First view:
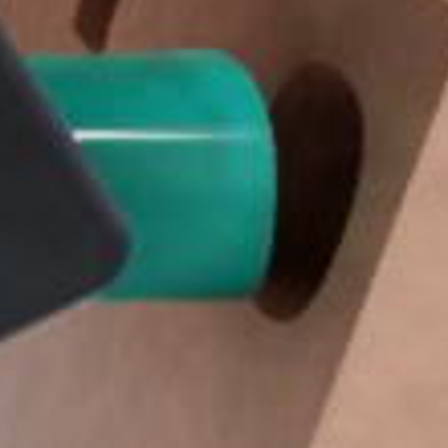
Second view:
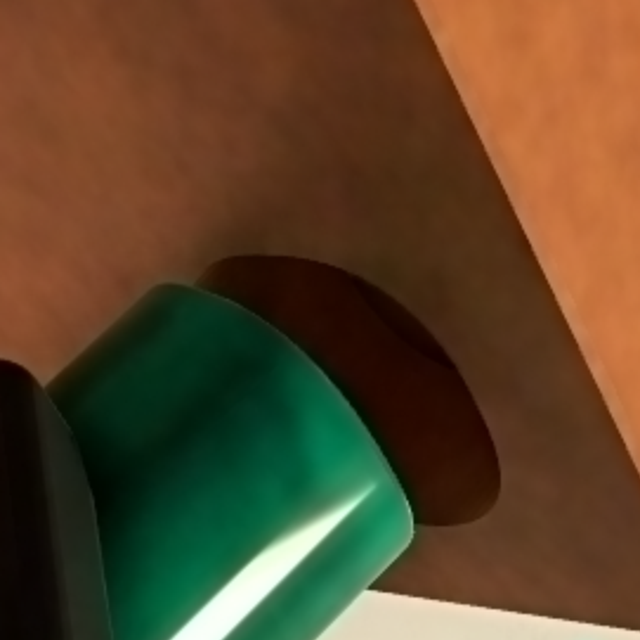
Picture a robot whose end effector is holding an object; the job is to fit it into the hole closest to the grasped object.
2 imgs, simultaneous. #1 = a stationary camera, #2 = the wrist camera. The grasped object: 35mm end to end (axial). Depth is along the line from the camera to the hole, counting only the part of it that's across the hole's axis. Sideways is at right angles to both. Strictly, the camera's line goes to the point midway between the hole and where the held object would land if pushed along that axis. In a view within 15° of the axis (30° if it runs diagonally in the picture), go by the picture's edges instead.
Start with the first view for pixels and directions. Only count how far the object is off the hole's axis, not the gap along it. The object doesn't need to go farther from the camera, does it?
No, it doesn't.

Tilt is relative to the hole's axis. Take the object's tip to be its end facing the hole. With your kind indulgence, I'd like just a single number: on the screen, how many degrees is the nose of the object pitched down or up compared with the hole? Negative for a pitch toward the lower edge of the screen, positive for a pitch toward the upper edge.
+13°

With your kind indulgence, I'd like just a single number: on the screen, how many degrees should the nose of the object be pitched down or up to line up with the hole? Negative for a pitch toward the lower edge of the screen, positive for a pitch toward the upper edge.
-13°
